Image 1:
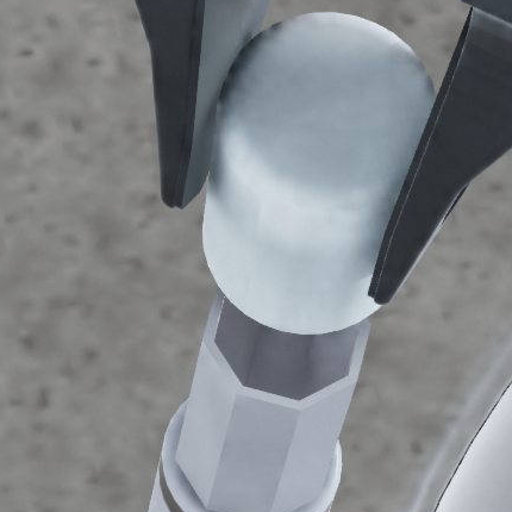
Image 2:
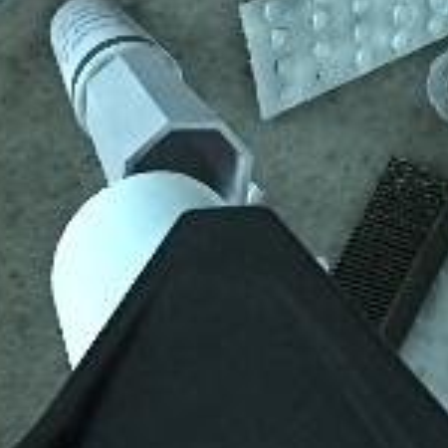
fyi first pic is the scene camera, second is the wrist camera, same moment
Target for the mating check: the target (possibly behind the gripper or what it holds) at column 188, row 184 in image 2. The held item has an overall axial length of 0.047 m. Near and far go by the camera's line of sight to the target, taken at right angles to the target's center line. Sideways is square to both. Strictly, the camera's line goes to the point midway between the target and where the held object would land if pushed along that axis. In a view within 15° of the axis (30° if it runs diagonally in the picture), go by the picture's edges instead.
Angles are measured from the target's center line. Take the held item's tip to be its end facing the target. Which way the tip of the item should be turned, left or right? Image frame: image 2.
It should be turned to the right.
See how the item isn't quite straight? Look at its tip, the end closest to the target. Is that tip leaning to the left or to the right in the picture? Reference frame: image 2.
Left
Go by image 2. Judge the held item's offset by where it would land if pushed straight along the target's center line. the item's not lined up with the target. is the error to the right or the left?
to the left
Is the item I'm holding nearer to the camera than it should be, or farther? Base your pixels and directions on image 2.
It's farther than it should be.
